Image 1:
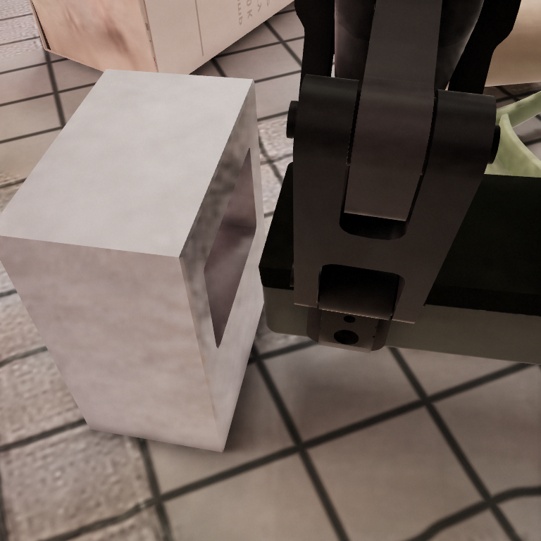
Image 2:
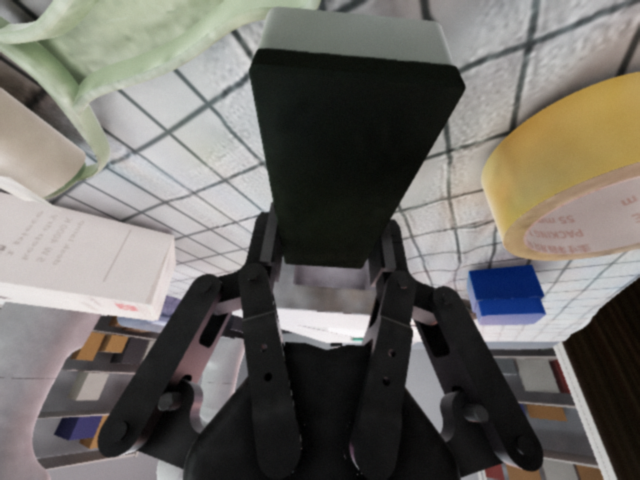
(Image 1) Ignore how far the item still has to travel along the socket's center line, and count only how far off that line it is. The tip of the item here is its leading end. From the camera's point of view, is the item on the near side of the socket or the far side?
The far side.
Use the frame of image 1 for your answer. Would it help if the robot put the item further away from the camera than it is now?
No
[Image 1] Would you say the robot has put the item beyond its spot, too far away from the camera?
Yes
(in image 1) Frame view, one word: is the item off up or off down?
up
